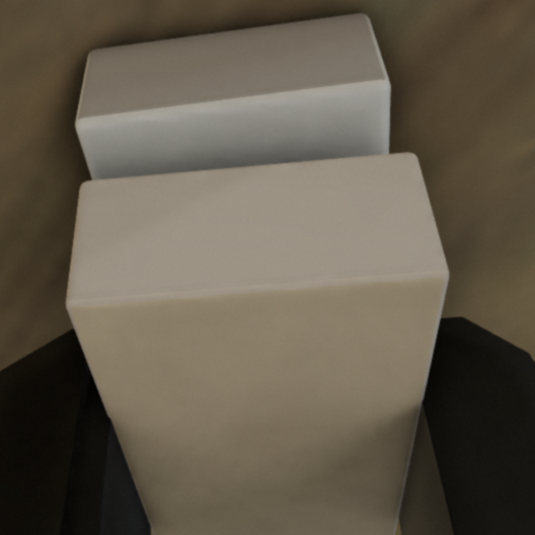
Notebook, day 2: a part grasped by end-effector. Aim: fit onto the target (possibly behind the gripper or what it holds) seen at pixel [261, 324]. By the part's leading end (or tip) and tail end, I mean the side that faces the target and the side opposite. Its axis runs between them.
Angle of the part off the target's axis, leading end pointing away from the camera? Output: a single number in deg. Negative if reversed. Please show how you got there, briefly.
Leading end at (262, 369)
10 mm back along its center line: (267, 442)
If it were straight, that would be at (267, 438)
The difference has a component of 4.4 px further from the camera
At about 5.44 px/mm, that's 4.4 / 5.44 = 0.8 mm
Its tail end leans asin(0.8 / 10) = 5° that way, so its leading end points nearer to the camera
=> -5

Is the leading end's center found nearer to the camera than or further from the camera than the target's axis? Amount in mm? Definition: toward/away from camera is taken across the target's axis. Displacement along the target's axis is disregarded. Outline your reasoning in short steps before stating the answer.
Leading end at (262, 369), target at (261, 324)
Gap along the axis ≈ 7.0 mm
Pushed straight on, it lands at (259, 327)
Its miss has a component of 2.8 px further from the camera
Scale that way ≈ 5.73 px/mm
Offset = 2.8 / 5.73 = 0.5 mm
=> 0.5 mm further

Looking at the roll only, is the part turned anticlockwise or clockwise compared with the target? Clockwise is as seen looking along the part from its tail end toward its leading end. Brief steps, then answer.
Across its leading end, its midline runs from (138, 378) to (388, 359)
Matched to the target, that would run from (139, 382) to (389, 356)
So it's rolled about 3° clockwise
=> clockwise
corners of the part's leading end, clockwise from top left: (78, 178), (417, 147), (372, 483), (173, 496)
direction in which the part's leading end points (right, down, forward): [-0.03, -0.80, 0.59]
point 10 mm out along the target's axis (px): (266, 386)
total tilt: 5 degrees
